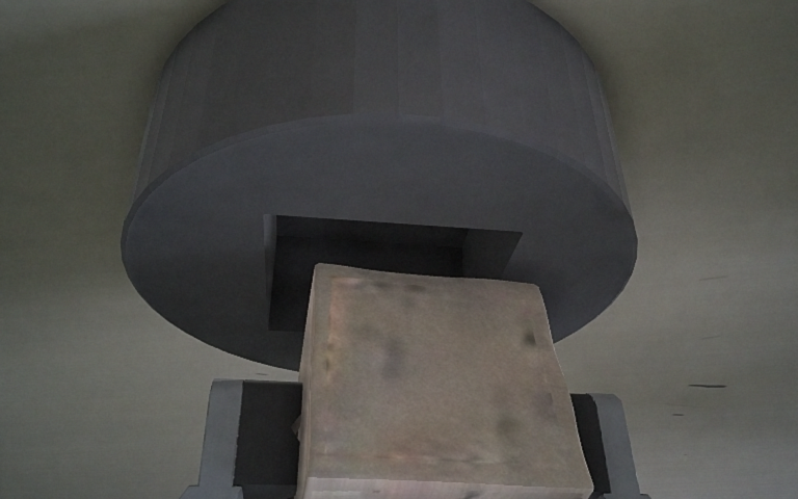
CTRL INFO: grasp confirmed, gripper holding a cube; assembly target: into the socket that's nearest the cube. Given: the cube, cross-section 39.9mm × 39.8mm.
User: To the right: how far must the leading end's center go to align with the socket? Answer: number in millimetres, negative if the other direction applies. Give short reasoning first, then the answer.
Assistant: Leading end at (408, 344), socket at (381, 286)
Gap along the axis ≈ 9.0 mm
Pushed straight in, it lands at (407, 303)
Its miss has a component of 26.3 px to the right
Scale that way ≈ 5.16 px/mm
Offset = 26.3 / 5.16 = 5.1 mm
=> -5.1

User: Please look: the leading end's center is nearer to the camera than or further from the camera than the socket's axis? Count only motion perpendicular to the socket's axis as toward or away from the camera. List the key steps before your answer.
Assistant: Leading end at (408, 344), socket at (381, 286)
Gap along the axis ≈ 9.0 mm
Pushed straight in, it lands at (407, 303)
Its miss has a component of 16.4 px further from the camera
Scale that way ≈ 2.46 px/mm
Offset = 16.4 / 2.46 = 6.7 mm
=> further

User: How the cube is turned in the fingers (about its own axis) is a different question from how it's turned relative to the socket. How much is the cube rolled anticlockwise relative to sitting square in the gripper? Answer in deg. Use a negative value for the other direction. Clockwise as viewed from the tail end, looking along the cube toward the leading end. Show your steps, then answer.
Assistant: Across its leading end, its midline runs from (303, 337) to (508, 352)
Square in the fingers, that would run from (303, 339) to (509, 349)
So it's rolled about 2° clockwise
=> -2

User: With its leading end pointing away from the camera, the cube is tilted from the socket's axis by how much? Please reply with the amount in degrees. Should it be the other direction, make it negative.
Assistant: 15

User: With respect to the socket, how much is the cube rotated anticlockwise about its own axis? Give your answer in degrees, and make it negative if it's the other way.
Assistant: -3
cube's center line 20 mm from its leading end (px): (416, 435)
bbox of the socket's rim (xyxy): [263, 214, 523, 340]
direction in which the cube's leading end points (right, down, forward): [-0.06, -0.68, 0.73]
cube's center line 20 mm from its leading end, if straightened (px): (410, 448)
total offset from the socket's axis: 8.4 mm
